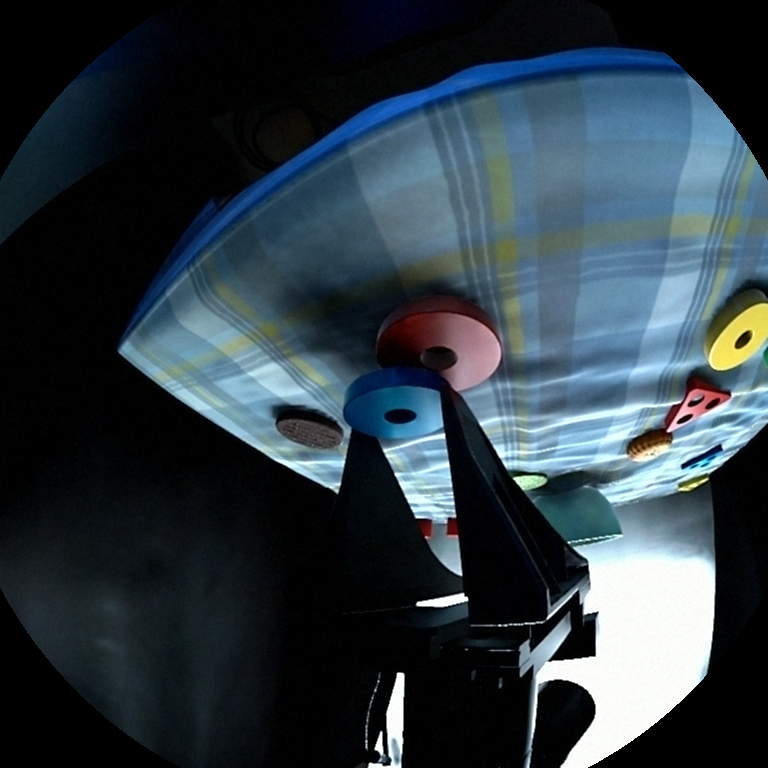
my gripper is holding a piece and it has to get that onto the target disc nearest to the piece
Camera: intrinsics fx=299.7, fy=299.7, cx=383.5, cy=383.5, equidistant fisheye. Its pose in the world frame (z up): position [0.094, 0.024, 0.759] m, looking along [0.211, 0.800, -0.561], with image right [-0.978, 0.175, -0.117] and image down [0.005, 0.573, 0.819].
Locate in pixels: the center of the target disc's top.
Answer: (438, 358)
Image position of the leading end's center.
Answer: (398, 399)
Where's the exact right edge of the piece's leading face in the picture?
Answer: (453, 396)
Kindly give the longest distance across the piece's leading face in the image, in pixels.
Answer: 110
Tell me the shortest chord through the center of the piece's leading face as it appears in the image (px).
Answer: 57
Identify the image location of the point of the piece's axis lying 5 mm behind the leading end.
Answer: (399, 409)
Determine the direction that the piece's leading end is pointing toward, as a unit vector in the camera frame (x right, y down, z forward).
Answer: [-0.02, -0.83, 0.55]
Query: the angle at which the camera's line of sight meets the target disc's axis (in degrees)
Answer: 50.2
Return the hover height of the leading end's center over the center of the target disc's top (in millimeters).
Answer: 4
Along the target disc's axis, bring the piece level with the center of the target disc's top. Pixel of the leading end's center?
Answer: (399, 391)
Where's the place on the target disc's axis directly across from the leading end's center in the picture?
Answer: (438, 367)
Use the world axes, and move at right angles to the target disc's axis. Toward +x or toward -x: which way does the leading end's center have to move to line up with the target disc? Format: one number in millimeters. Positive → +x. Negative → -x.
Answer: -17
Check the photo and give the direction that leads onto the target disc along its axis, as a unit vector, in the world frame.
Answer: [0.00, 0.00, -1.00]
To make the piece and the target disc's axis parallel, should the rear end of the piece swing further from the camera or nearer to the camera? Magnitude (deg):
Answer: 1.2° nearer
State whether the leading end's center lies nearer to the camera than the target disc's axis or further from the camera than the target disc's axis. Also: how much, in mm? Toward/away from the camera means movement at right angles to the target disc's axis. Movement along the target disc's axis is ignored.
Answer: 22 mm further
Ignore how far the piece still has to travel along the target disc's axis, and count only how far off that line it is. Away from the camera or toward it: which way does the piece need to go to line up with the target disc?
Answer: toward
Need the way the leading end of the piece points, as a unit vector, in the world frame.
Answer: [0.13, -0.04, -0.99]
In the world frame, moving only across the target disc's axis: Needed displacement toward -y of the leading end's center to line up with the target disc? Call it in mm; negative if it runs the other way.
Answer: 20
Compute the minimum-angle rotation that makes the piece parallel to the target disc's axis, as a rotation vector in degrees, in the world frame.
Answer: [2, 7, 0]
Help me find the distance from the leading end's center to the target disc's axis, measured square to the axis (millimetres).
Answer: 26
